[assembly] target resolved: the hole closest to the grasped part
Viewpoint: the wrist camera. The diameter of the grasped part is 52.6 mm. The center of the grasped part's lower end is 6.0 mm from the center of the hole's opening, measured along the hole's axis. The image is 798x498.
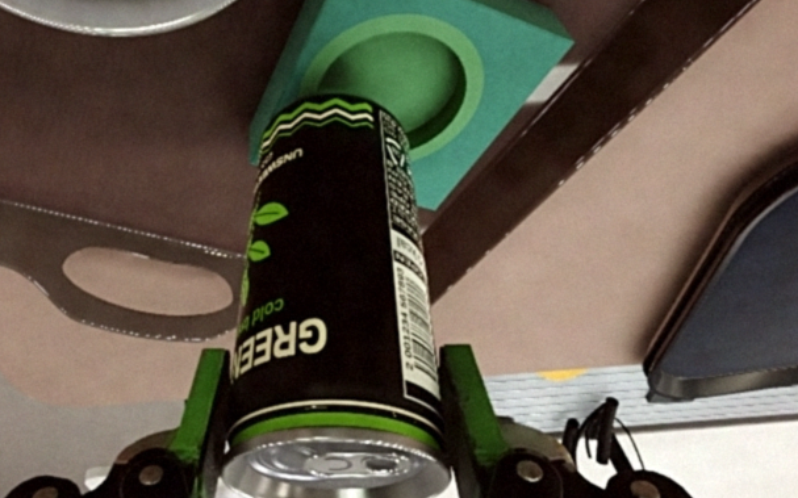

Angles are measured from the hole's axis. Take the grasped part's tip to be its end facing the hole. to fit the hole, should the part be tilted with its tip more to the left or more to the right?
left

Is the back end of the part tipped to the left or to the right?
left

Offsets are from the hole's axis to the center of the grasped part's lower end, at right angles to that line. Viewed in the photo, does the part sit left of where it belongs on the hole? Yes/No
Yes

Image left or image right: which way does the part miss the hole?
Image left

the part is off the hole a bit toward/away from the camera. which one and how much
away, 6 mm

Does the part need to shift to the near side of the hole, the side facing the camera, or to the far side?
near

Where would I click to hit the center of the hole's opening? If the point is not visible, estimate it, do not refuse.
(390, 99)

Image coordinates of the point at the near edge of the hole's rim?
(380, 33)

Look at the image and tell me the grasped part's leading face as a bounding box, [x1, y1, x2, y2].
[274, 87, 393, 177]

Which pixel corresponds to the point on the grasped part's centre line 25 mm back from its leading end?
(334, 184)

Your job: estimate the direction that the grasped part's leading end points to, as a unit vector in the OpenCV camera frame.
[0.03, -0.74, 0.67]

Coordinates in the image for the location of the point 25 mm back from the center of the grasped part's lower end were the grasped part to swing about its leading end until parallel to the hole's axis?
(341, 183)

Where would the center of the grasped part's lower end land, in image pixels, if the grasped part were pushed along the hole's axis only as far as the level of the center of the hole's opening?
(332, 125)
